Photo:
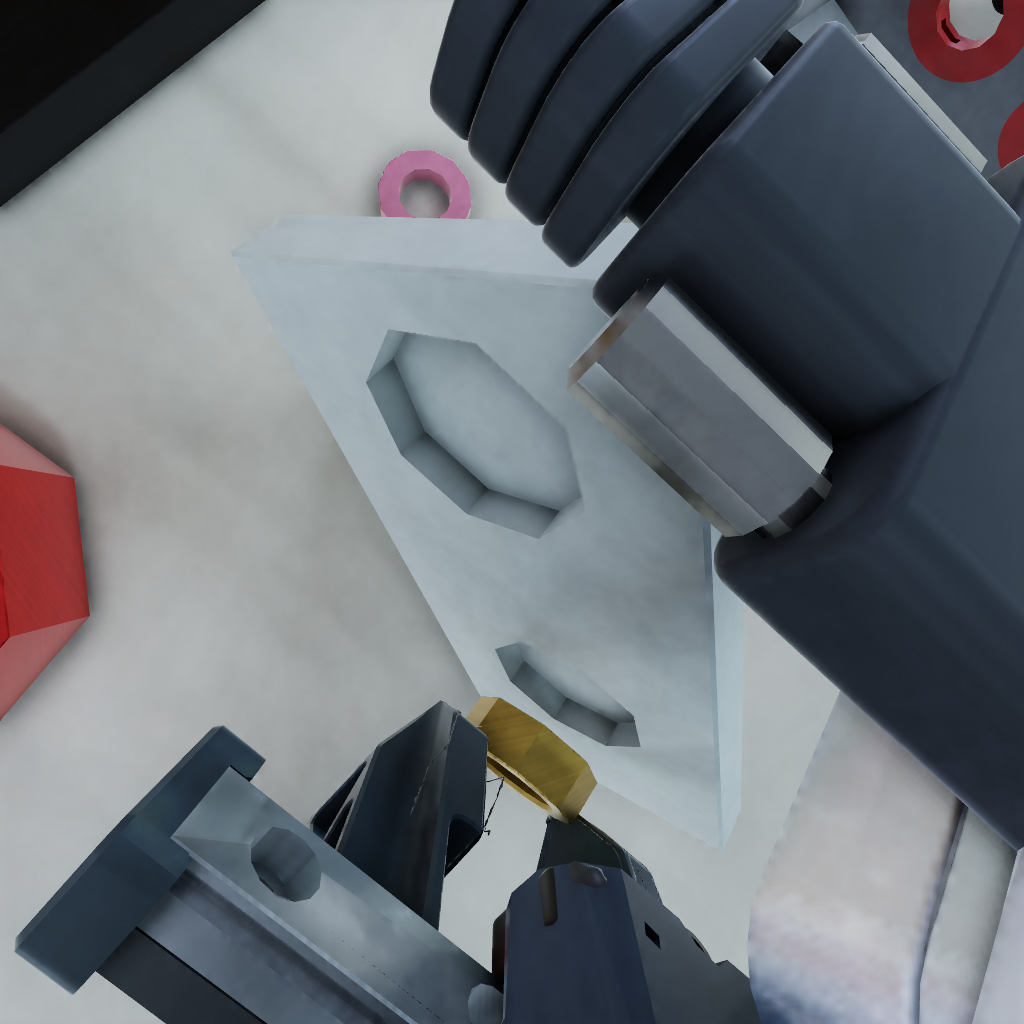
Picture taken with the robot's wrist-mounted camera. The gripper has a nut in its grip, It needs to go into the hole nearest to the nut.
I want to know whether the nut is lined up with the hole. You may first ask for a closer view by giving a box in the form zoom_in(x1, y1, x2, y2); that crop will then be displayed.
zoom_in(450, 590, 700, 840)
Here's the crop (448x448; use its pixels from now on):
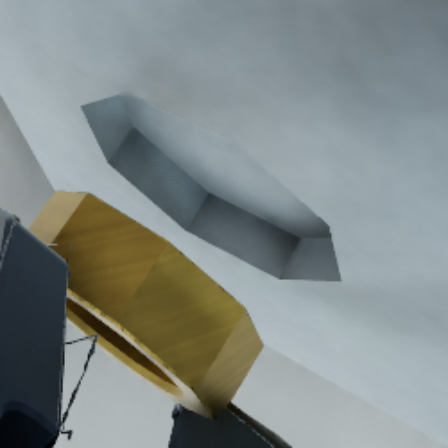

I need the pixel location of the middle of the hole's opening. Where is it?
(206, 191)

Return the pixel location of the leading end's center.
(158, 264)

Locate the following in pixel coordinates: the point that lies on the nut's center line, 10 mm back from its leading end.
(108, 339)

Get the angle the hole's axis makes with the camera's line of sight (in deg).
71°

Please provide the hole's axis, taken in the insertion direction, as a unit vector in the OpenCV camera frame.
[0.55, -0.68, 0.48]

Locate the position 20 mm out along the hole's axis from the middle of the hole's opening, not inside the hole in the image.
(112, 343)

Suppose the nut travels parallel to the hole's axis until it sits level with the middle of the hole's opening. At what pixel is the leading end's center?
(198, 200)

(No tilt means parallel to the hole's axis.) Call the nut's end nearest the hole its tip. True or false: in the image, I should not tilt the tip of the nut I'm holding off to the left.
False

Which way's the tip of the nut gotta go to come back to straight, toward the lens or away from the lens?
Away

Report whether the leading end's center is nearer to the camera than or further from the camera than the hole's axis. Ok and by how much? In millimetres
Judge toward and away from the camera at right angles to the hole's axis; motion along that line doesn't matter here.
further, 4.5 mm
